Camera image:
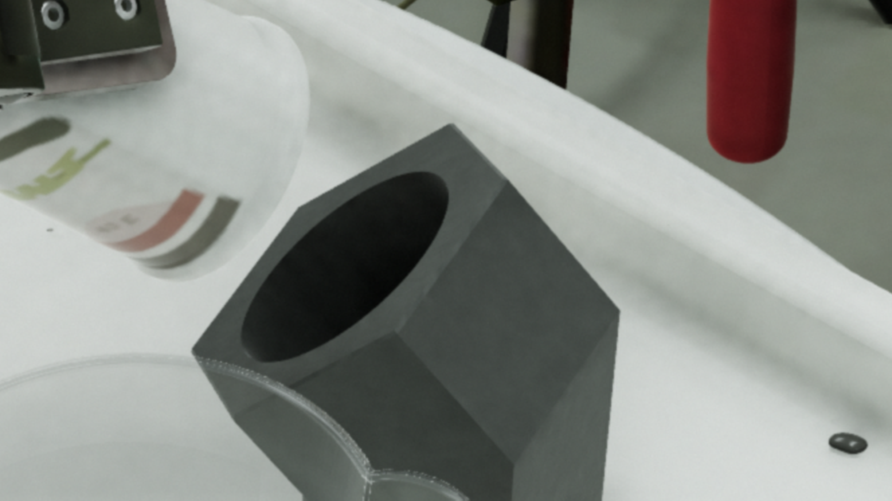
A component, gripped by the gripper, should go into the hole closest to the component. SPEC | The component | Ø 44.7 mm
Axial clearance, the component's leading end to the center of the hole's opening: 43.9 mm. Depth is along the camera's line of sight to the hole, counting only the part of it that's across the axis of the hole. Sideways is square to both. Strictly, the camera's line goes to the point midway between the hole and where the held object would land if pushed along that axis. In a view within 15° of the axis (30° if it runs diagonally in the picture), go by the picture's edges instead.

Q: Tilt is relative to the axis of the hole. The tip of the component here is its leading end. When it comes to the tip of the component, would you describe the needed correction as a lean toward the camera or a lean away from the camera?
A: Toward

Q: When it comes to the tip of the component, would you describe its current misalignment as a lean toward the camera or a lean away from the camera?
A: Away

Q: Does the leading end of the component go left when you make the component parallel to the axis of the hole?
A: yes

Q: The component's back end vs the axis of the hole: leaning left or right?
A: left

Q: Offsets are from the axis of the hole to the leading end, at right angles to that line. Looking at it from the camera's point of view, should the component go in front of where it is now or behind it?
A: behind
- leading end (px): (218, 152)
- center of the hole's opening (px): (343, 265)
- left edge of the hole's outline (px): (245, 353)
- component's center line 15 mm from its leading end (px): (146, 119)
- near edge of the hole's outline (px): (378, 304)
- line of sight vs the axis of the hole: 67°
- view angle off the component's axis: 56°
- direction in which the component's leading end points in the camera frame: [0.71, 0.34, 0.62]
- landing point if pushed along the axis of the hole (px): (386, 341)
